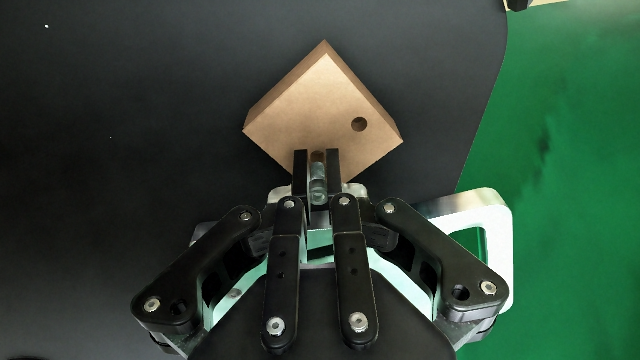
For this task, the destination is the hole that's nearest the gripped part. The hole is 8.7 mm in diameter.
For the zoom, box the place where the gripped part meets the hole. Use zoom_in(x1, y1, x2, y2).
zoom_in(270, 120, 370, 220)
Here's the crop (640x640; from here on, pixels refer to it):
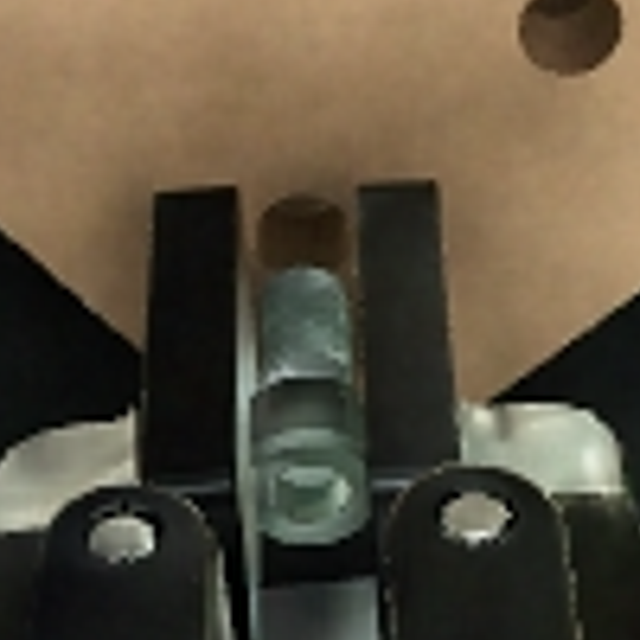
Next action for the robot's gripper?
Tilt the gripped part's tail end 6° nearer to the camera, pivoting on its leading end. Shift the gripped part 4.9 mm nearer to the camera. Then push it straight in.
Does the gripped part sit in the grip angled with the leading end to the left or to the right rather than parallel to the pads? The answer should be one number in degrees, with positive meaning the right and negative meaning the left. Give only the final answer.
0
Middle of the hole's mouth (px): (303, 238)
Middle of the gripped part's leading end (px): (303, 301)
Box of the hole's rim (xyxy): [253, 194, 353, 280]
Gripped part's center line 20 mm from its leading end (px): (308, 454)
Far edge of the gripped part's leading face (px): (304, 335)
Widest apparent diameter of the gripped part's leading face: 88 px
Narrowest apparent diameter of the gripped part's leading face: 68 px
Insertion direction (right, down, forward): [-0.02, -0.56, 0.83]
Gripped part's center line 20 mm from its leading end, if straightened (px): (307, 433)
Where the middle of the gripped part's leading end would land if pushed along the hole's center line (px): (303, 285)
